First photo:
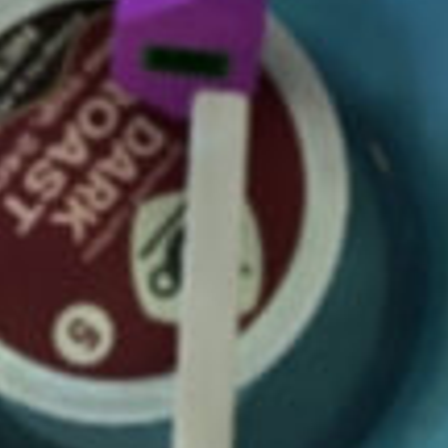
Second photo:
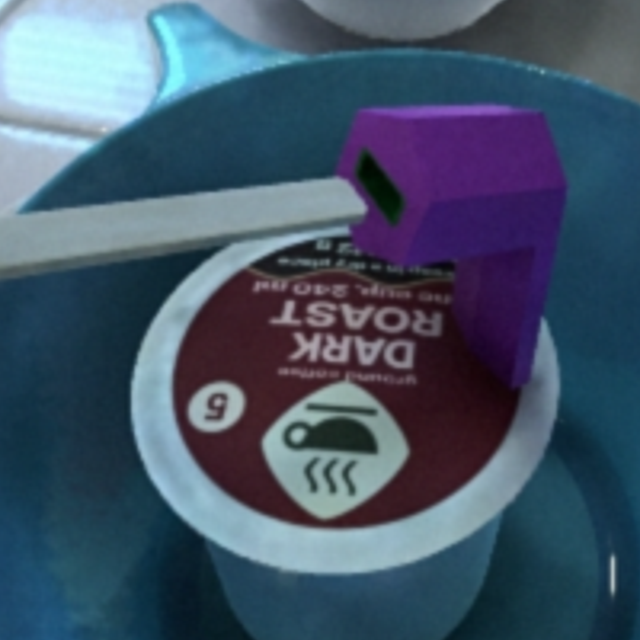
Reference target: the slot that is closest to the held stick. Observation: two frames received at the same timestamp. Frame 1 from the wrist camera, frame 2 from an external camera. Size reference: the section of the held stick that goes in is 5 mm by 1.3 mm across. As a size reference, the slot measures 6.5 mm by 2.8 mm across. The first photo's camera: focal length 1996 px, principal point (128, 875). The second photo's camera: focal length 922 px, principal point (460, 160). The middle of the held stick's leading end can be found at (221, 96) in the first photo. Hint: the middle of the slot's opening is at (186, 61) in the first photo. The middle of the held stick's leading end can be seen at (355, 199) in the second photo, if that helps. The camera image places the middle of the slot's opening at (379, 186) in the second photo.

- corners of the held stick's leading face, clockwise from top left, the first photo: (194, 88), (249, 94), (247, 104), (193, 98)
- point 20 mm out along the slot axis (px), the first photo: (169, 250)
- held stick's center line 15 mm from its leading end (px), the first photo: (211, 242)
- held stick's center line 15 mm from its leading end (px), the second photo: (181, 221)
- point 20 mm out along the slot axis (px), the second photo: (159, 207)
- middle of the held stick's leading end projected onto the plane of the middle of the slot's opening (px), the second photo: (403, 194)
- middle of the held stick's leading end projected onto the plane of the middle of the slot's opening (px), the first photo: (224, 50)
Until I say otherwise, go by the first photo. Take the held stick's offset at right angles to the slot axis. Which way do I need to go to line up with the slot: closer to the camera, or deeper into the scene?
Deeper into the scene.
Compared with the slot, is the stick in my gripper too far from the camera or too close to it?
It's too close to the camera.
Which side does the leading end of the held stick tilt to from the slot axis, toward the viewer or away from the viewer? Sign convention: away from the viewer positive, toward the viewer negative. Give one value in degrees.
-0.7
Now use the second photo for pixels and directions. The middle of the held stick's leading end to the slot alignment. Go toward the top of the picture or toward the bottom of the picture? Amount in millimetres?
0.9 mm up
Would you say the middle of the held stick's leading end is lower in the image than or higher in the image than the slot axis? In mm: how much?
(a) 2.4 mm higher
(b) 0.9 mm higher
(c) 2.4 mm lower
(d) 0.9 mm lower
d
